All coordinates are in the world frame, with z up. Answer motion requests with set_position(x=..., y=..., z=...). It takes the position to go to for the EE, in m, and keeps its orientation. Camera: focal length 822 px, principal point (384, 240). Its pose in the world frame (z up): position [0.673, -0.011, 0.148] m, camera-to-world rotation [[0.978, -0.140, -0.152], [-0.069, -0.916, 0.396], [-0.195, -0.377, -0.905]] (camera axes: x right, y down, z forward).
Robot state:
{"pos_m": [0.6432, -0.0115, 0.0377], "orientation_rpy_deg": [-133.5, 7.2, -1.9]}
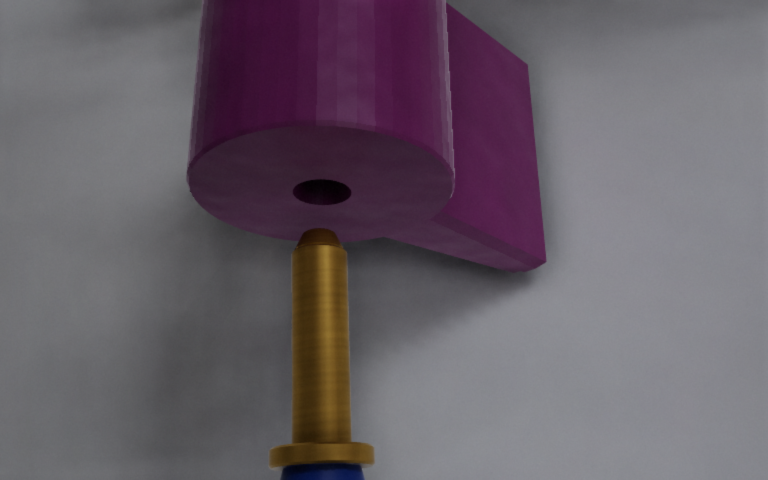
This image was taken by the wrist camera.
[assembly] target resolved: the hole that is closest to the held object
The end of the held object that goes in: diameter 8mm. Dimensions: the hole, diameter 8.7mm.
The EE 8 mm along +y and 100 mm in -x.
set_position(x=0.5432, y=-0.0035, z=0.0377)
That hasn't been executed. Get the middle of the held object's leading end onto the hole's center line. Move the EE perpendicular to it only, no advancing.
set_position(x=0.6436, y=-0.0115, z=0.0378)
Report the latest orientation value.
[-133.5, 7.2, -1.9]
